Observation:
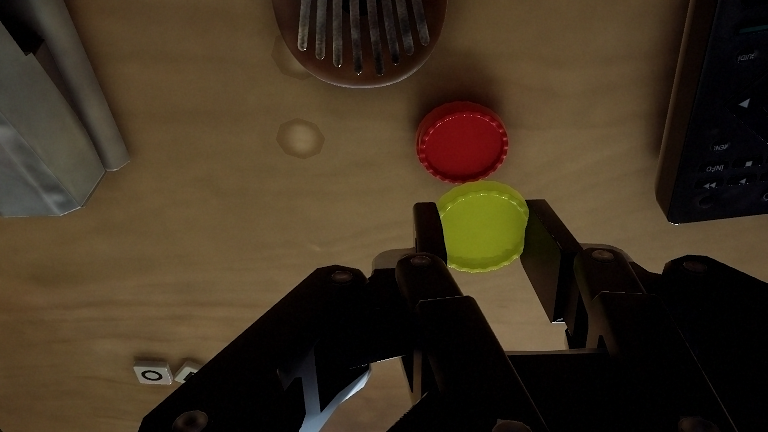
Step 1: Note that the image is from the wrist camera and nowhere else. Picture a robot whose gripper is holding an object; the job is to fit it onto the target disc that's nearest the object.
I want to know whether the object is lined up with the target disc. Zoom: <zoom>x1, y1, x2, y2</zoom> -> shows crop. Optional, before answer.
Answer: <zoom>350, 50, 620, 320</zoom>
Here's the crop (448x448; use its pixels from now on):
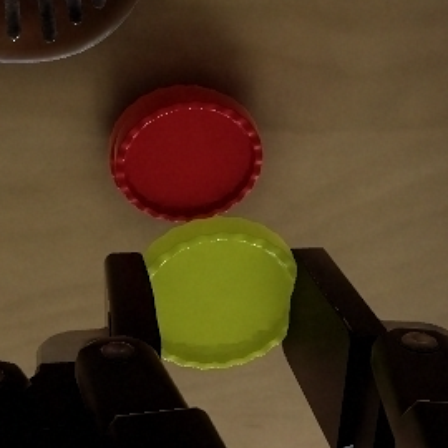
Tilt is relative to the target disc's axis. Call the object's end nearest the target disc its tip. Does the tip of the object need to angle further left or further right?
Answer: Further right
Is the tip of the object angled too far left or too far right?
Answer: Too far left
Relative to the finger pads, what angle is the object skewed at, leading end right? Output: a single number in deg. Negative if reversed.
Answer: 0.2
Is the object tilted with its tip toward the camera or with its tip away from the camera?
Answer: It's tilted 6.4° with its tip away from the camera.
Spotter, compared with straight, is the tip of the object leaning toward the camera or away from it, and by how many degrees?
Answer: Away from the camera, 6.4°
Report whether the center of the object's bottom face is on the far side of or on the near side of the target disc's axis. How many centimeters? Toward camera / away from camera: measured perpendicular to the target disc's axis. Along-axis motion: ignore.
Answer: Far side, 0.4 cm
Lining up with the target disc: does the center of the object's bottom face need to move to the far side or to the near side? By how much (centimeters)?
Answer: Near side, 0.4 cm
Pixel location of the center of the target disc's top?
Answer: x=189, y=165
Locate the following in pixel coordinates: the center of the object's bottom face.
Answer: x=212, y=286
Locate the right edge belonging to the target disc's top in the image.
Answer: x=263, y=151
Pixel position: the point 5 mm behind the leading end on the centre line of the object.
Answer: x=216, y=302
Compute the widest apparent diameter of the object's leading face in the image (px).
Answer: 169 px
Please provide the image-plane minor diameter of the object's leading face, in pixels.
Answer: 133 px
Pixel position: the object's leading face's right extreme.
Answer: x=297, y=270
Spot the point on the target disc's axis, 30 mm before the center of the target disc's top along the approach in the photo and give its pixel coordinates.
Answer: x=204, y=256
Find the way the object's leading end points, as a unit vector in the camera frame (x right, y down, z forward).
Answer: [-0.01, -0.58, 0.82]
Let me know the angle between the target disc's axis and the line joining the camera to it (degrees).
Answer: 35.9°
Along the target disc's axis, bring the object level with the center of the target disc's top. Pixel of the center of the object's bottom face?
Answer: x=193, y=178
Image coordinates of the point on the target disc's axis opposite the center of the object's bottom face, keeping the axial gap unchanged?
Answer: x=207, y=272
